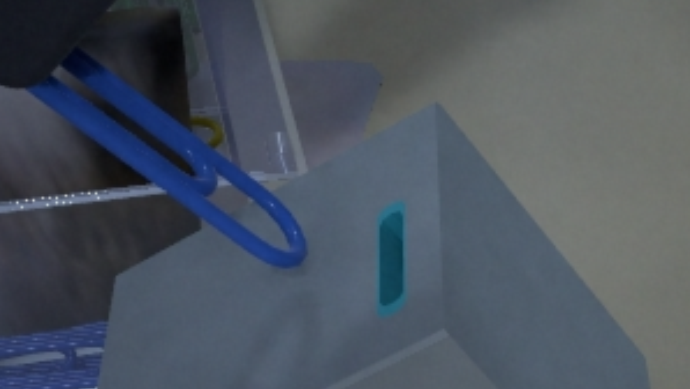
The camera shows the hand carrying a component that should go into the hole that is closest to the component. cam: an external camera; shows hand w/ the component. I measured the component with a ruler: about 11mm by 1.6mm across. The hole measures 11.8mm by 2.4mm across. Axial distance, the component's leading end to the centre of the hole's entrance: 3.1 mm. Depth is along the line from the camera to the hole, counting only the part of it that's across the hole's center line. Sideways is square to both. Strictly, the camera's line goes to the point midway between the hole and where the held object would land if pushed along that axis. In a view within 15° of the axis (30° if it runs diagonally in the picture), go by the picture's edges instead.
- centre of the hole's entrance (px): [391, 257]
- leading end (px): [305, 254]
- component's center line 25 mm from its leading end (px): [64, 76]
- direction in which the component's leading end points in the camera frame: [0.72, 0.57, 0.40]
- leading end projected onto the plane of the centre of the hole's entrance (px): [326, 277]
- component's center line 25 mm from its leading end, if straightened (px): [114, 50]

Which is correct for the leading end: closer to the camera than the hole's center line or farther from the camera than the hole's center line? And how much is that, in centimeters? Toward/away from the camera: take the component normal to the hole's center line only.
farther, 0.5 cm

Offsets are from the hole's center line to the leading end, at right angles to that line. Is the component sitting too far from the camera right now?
Yes

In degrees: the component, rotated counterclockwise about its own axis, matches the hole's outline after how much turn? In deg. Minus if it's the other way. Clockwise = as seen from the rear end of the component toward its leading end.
-8.5

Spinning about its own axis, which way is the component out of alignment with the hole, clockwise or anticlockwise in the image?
It's out anticlockwise.

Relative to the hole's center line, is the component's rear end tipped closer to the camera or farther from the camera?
farther

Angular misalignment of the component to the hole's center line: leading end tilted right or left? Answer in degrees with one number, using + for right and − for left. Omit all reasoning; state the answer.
10.2

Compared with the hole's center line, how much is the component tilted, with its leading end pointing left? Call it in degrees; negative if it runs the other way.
-10.2
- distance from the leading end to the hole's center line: 0.7 cm
